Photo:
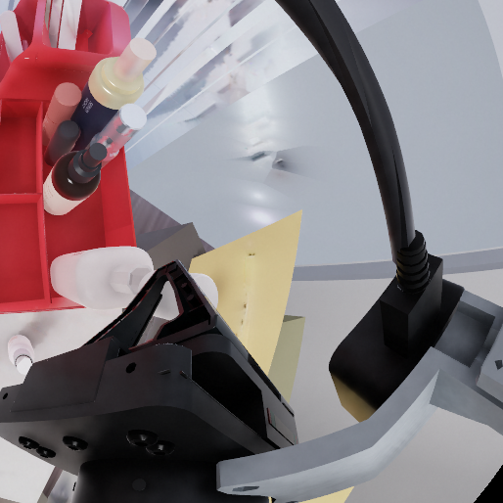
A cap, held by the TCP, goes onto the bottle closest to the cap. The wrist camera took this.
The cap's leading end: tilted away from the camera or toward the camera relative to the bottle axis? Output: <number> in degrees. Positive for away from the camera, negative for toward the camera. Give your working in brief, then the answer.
If it were straight, the cap would be seen about 30° from end-on
It's seen about 36° from end-on
Its rear end leans 36 - 30 = 6° away from the camera, so its leading end points toward the camera
Answer: -6
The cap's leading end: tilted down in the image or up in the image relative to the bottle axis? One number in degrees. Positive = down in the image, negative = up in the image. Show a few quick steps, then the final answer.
Leading end at (156, 293)
10 mm back along its center line: (167, 295)
If it were straight, that would be at (166, 294)
The difference has a component of 0.5 px down in the image
At about 1.86 px/mm, that's 0.5 / 1.86 = 0.3 mm
Its rear end leans asin(0.3 / 10) = 2° that way, so its leading end points up in the image
Answer: -2
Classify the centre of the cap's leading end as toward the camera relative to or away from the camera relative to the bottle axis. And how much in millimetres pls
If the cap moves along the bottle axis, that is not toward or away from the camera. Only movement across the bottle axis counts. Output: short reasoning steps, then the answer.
Leading end at (156, 293), bottle at (141, 280)
Gap along the axis ≈ 21.8 mm
Pushed straight on, it lands at (139, 290)
Its miss has a component of 0.8 px toward the camera
Scale that way ≈ 1.42 px/mm
Offset = 0.8 / 1.42 = 0.6 mm
Answer: Toward, 0.6 mm
